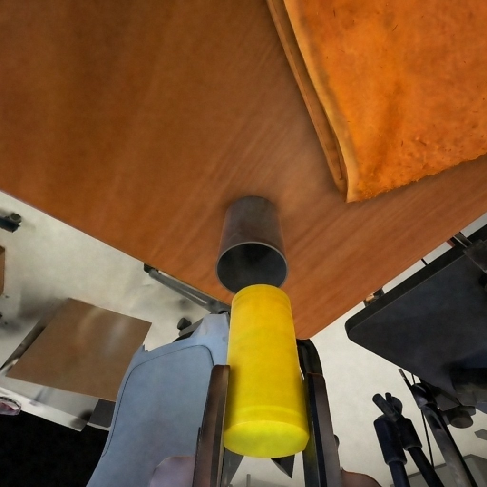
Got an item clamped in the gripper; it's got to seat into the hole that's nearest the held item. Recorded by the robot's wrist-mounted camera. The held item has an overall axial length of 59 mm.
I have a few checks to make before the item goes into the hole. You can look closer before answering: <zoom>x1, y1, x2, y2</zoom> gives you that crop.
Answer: <zoom>120, 180, 400, 460</zoom>
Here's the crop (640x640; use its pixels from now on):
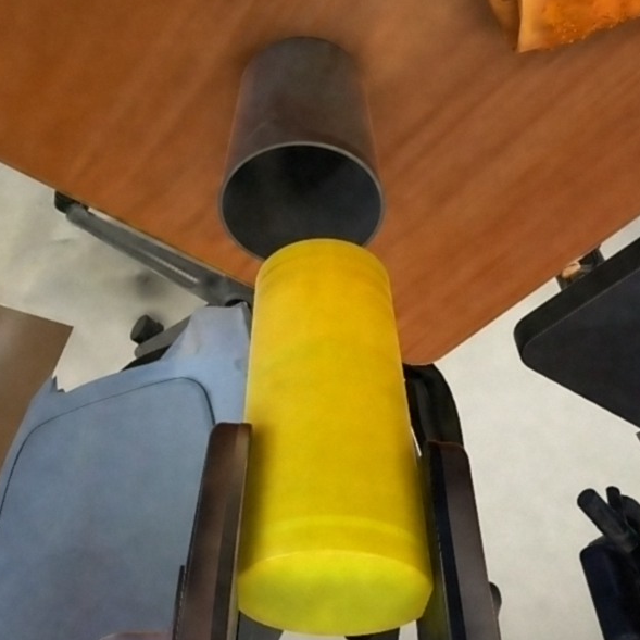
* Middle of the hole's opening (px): (301, 210)
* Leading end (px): (322, 286)
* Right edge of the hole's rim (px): (381, 210)
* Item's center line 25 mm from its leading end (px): (325, 386)
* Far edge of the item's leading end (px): (321, 330)
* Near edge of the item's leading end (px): (322, 237)
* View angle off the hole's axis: 41°
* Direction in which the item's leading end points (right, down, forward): [0.03, -0.57, 0.82]
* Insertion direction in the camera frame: [0.03, -0.57, 0.82]
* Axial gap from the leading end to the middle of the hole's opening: 28.3 mm
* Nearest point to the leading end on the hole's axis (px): (300, 292)
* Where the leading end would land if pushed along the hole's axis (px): (319, 204)
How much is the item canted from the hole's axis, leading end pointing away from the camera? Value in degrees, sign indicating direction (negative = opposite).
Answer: 0
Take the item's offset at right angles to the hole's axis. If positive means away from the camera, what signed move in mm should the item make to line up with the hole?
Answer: +1.9 mm
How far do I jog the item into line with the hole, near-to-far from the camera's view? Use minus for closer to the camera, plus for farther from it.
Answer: +1.9 mm
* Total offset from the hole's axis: 5.3 mm
